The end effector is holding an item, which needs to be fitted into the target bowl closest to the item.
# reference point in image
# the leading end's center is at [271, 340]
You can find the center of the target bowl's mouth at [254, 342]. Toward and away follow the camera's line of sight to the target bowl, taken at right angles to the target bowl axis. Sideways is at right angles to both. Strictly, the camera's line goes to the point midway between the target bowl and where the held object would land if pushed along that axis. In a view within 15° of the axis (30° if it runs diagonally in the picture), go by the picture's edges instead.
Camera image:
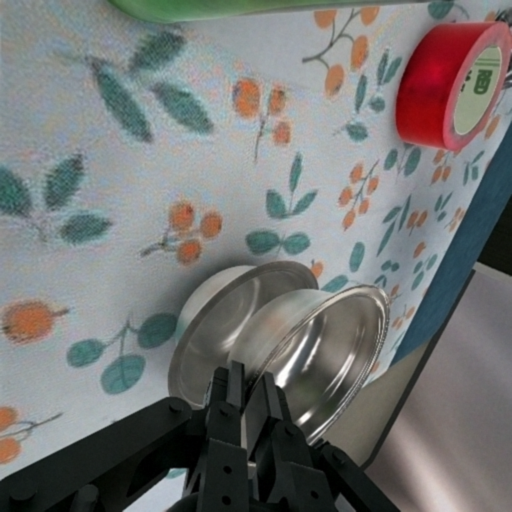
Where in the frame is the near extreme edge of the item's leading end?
[250, 317]

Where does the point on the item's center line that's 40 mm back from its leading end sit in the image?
[314, 379]

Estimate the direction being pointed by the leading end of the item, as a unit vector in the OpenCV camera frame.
[-0.61, -0.41, 0.68]

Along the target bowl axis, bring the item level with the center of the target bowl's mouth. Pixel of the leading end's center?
[259, 328]

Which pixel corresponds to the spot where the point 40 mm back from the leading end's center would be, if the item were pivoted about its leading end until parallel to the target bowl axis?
[314, 381]

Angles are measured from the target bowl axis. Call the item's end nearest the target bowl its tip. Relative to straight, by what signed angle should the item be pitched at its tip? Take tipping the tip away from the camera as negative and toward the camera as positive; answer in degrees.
+2°

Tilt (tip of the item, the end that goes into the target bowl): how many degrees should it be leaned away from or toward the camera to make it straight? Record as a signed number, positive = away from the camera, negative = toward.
-2°

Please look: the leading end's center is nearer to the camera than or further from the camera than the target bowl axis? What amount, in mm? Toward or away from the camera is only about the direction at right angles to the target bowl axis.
Nearer, 8 mm

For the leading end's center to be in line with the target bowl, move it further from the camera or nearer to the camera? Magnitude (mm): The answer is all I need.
Further, 8 mm

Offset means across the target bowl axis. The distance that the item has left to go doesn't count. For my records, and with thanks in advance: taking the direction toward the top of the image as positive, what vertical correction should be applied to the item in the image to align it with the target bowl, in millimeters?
-10 mm

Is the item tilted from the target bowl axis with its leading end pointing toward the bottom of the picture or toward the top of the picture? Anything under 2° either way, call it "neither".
neither

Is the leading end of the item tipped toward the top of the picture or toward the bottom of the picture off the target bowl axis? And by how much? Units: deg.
Down, 1°
